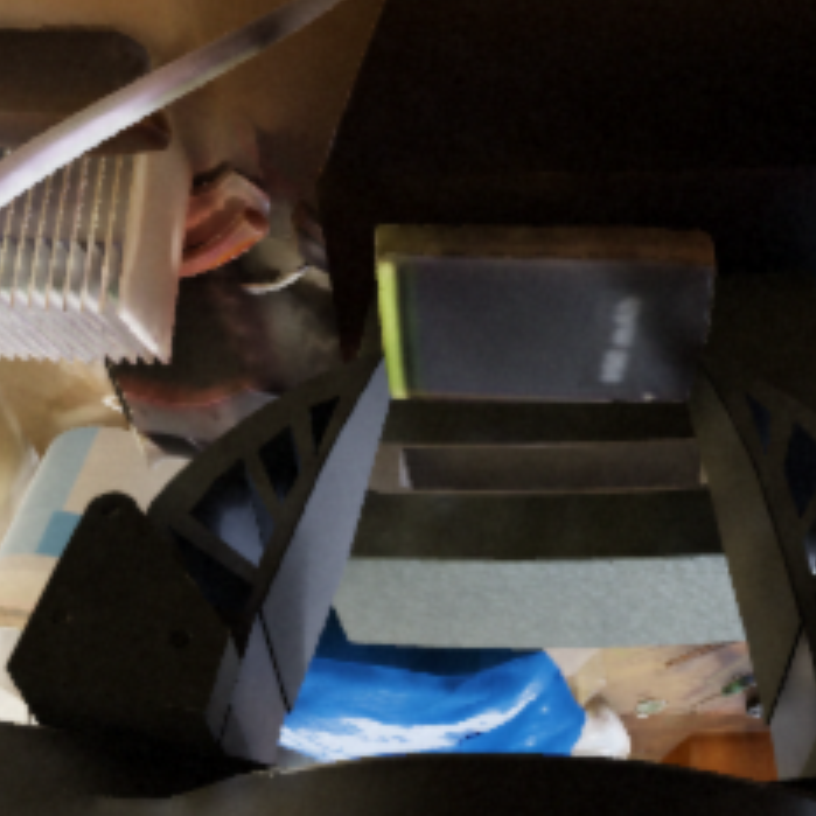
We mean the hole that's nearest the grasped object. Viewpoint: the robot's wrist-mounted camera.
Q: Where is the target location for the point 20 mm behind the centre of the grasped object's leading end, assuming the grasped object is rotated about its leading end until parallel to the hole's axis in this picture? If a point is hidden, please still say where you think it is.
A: (537, 317)

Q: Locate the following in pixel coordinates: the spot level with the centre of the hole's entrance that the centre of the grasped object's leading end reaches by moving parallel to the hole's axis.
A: (549, 461)

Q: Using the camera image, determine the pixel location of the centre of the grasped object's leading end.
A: (544, 394)

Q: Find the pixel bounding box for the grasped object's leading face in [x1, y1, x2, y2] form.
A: [410, 379, 690, 406]

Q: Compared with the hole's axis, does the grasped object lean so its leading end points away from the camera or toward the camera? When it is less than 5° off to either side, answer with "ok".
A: ok

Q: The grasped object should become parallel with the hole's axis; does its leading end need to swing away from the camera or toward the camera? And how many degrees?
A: 1° toward

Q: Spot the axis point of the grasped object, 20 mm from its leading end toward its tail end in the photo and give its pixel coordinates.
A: (540, 319)

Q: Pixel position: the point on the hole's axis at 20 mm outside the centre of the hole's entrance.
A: (546, 403)

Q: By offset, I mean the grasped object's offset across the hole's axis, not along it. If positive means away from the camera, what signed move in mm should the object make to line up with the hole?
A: -2 mm

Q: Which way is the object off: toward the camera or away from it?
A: Away from the camera, 2 mm.

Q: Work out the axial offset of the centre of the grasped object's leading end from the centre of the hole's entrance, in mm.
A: 21
